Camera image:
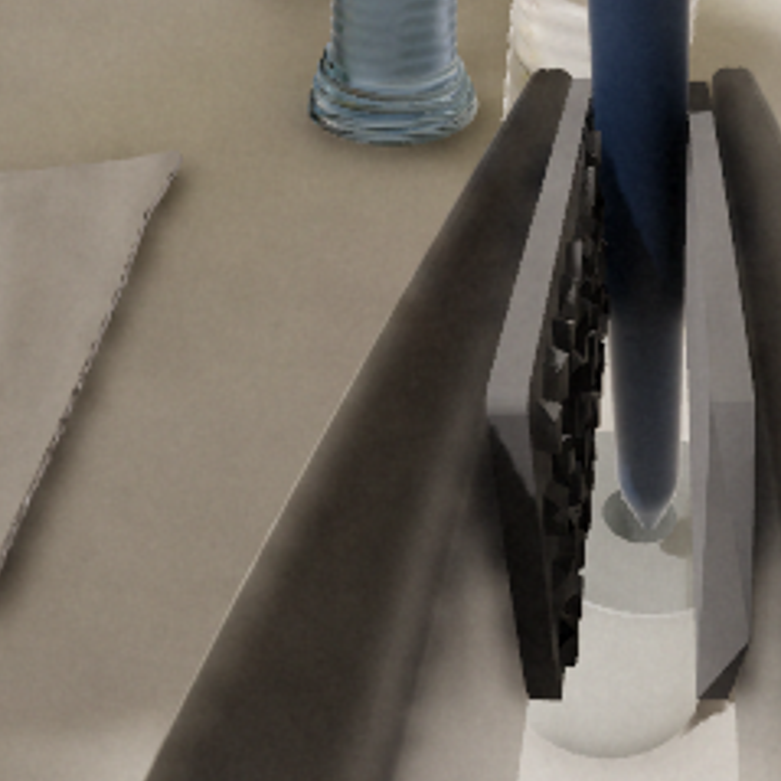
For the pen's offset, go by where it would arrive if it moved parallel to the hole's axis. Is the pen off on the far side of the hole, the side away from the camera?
No
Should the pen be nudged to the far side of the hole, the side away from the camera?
Yes
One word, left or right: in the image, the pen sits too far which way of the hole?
right
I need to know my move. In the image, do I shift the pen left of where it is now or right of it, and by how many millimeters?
Left of it, 1.7 mm
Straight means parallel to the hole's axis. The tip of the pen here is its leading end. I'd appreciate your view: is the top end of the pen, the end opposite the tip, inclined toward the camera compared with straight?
Yes
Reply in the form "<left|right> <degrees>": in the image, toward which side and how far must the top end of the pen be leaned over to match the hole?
right 7.2
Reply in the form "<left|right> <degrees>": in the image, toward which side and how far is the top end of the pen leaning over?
left 7.2
